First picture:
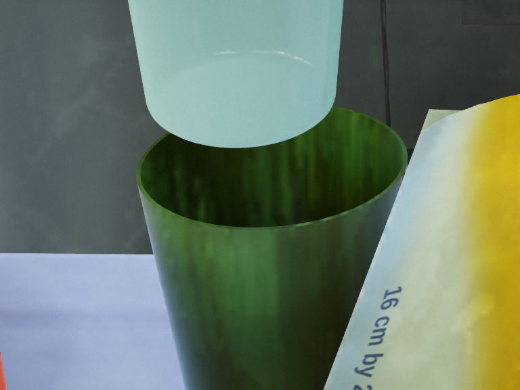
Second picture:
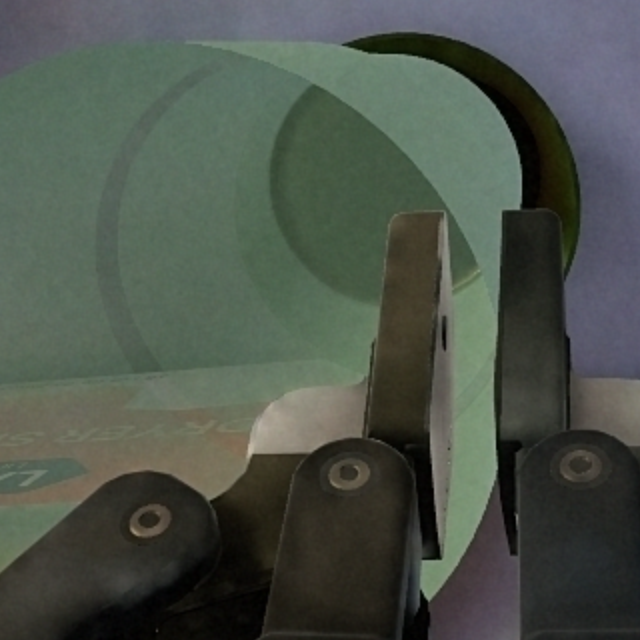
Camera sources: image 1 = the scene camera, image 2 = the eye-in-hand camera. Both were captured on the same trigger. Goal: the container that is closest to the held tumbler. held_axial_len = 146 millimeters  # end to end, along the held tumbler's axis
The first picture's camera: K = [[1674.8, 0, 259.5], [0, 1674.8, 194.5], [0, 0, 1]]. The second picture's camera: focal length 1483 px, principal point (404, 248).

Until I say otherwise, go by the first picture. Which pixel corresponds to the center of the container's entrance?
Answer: (271, 162)
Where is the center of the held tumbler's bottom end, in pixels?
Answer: (241, 100)
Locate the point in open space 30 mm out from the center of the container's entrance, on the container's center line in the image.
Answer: (263, 66)
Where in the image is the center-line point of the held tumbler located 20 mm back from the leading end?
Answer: (238, 38)
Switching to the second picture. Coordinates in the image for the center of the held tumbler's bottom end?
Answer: (395, 181)
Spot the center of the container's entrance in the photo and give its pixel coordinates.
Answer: (405, 209)
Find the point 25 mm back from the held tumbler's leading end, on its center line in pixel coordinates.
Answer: (372, 202)
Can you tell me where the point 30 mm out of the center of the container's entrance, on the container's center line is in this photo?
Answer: (390, 223)
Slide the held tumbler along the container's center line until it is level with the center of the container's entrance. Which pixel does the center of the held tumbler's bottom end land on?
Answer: (404, 174)
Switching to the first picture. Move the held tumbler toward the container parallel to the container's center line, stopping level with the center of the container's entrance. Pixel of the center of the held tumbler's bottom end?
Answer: (246, 159)
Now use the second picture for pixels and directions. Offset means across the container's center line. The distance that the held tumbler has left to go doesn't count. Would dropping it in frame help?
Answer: Yes
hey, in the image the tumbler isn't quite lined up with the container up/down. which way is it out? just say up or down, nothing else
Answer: up
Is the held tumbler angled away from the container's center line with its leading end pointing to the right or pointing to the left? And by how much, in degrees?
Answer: 4 degrees right
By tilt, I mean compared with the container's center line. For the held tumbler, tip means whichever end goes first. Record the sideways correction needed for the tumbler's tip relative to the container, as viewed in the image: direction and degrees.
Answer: Left, 4°
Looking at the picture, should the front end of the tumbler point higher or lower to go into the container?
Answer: lower
